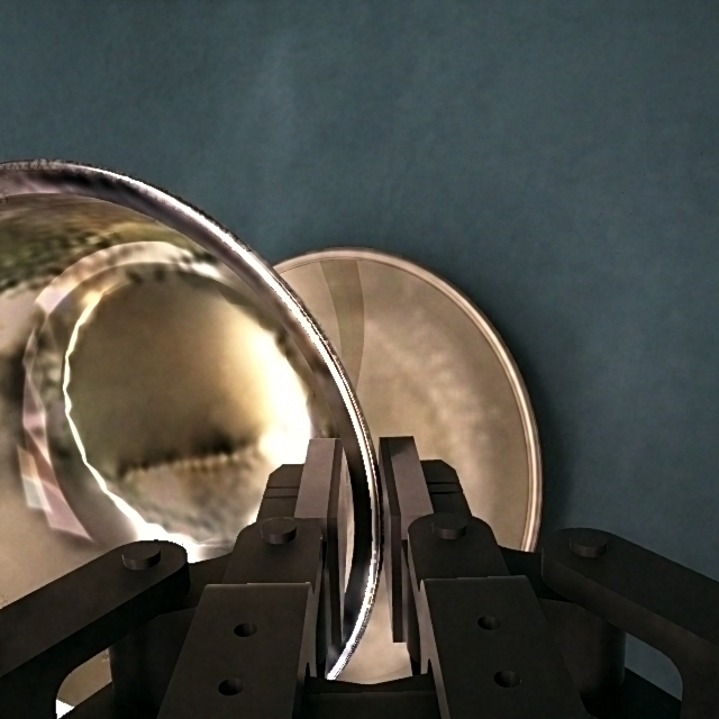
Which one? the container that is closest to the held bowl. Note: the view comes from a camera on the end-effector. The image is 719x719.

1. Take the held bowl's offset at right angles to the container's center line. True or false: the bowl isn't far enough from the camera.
False
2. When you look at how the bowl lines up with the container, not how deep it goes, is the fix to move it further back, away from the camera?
No
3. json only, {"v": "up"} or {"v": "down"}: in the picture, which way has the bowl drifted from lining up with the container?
{"v": "up"}
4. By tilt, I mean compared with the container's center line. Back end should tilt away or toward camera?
away
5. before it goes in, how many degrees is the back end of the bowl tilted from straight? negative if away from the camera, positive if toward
+13.9°
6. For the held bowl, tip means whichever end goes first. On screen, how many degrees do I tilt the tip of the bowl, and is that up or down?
23.3°, down
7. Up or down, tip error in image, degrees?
Up 23.3°
